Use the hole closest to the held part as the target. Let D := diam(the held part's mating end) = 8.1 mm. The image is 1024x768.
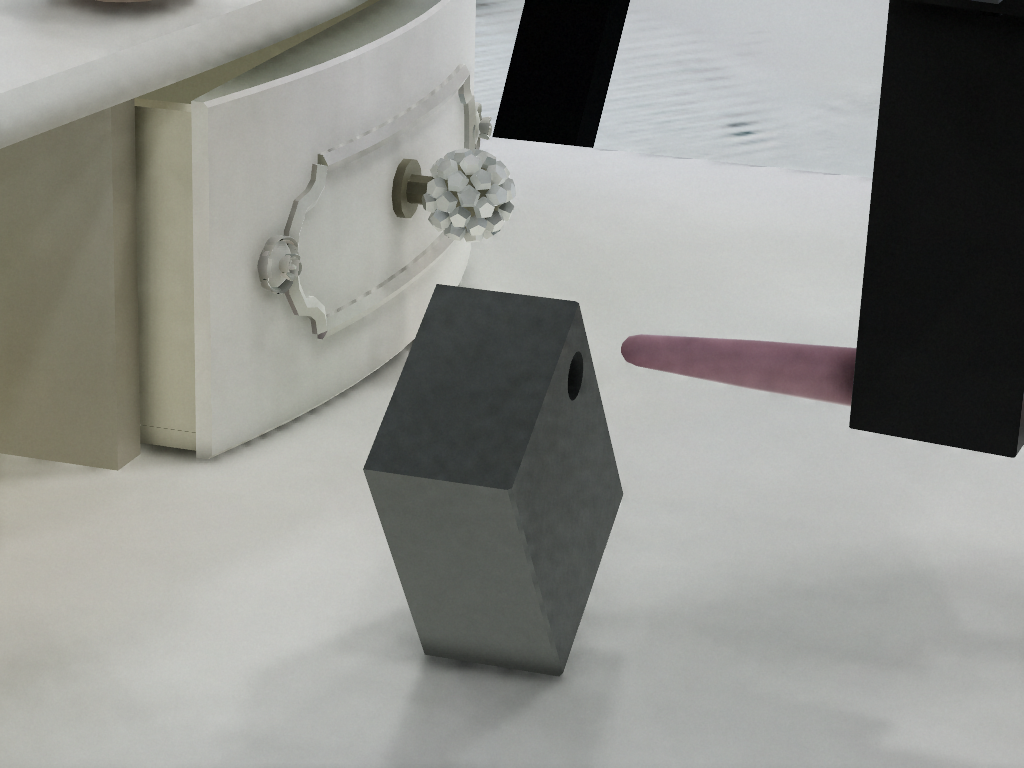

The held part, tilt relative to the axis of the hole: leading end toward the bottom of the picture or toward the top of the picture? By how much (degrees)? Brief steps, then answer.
Leading end at (622, 348)
30 mm back along its center line: (786, 368)
If it were straight, that would be at (787, 369)
The difference has a component of 0.4 px toward the top of the picture
At about 5.75 px/mm, that's 0.4 / 5.75 = 0.1 mm
Its back end leans asin(0.1 / 30) = 0° that way
=> 0 degrees

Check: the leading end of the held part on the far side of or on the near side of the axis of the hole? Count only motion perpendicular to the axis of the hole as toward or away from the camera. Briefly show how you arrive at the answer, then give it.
Leading end at (622, 348), hole at (575, 375)
Gap along the axis ≈ 6.6 mm
Pushed straight in, it lands at (587, 343)
Its miss has a component of 7.8 px to the far side
Scale that way ≈ 1.62 px/mm
Offset = 7.8 / 1.62 = 4.8 mm
=> Far side
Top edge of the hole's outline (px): (578, 351)
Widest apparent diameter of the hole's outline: 49 px
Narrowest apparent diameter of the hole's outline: 14 px
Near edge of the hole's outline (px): (568, 375)
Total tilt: 1 degree
